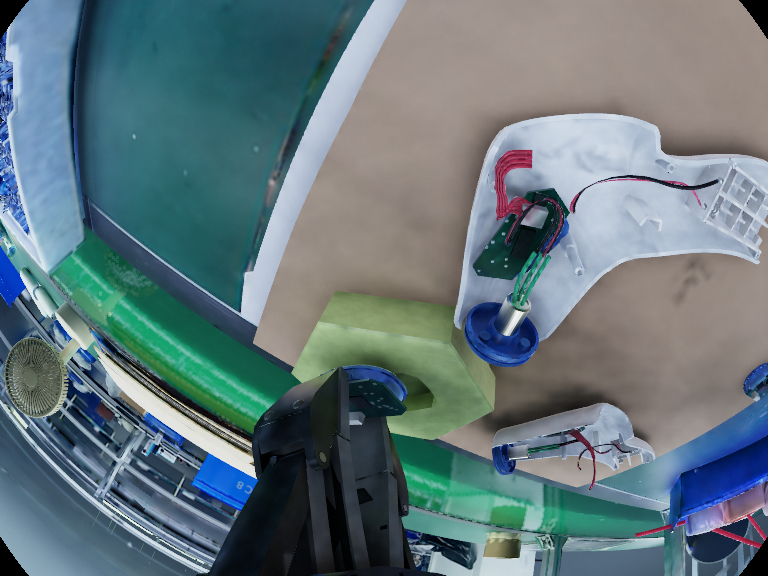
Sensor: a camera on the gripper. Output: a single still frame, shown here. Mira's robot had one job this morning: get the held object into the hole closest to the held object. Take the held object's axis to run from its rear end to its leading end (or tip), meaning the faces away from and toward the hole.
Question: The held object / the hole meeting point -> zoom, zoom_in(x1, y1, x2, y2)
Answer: zoom_in(220, 280, 460, 520)
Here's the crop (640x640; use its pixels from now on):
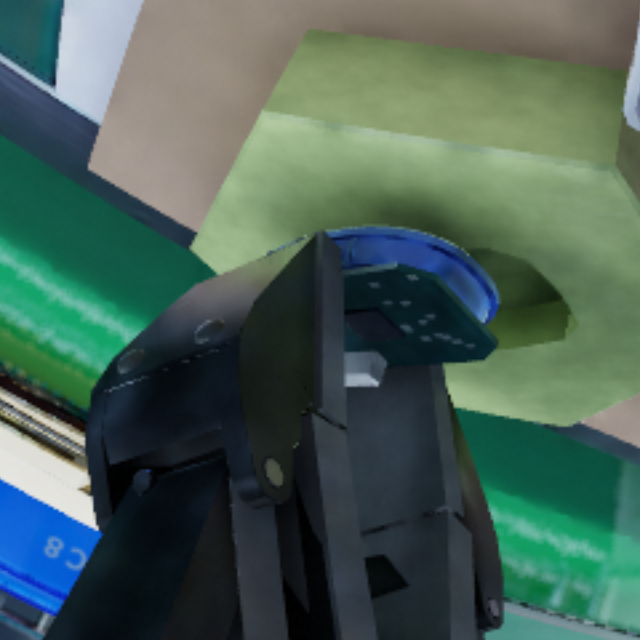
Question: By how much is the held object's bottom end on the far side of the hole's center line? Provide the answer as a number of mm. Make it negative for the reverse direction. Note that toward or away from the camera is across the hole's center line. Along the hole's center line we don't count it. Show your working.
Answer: Leading end at (376, 277), hole at (443, 307)
Gap along the axis ≈ 4.8 mm
Pushed straight in, it lands at (383, 256)
Its miss has a component of 30.0 px towards the camera
Scale that way ≈ 2.6 px/mm
Offset = 30.0 / 2.6 = 11.5 mm
=> -11.5
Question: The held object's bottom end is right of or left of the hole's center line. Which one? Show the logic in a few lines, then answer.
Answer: Leading end at (376, 277), hole at (443, 307)
Gap along the axis ≈ 4.8 mm
Pushed straight in, it lands at (383, 256)
Its miss has a component of 73.3 px left
Scale that way ≈ 5.21 px/mm
Offset = 73.3 / 5.21 = 14.1 mm
=> left
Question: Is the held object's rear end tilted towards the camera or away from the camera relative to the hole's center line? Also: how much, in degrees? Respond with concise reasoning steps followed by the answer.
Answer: If it were straight, the held object would be seen about 60° from end-on
It's seen about 59° from end-on
Its rear end leans 60 - 59 = 1° towards the camera, so its leading end points away from the camera
=> towards, 1°
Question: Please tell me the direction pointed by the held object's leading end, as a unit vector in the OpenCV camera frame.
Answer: [0.25, -0.61, 0.75]
